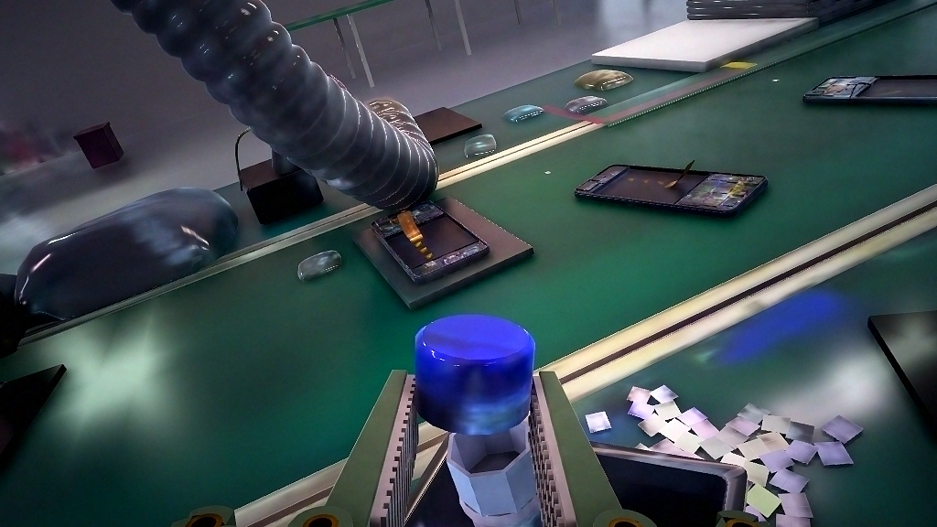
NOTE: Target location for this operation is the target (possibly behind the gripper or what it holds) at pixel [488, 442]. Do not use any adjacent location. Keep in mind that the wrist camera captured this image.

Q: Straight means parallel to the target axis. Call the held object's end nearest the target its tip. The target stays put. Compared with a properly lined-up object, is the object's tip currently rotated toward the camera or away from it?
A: The tip is rotated 7° toward the camera.
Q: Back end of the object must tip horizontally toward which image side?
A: Left
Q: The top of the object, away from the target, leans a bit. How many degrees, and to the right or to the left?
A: 18° to the right
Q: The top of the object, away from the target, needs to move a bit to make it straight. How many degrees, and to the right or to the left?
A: 18° to the left
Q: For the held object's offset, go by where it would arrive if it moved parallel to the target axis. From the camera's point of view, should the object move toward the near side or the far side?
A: Toward the far side.
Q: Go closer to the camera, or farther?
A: Farther.
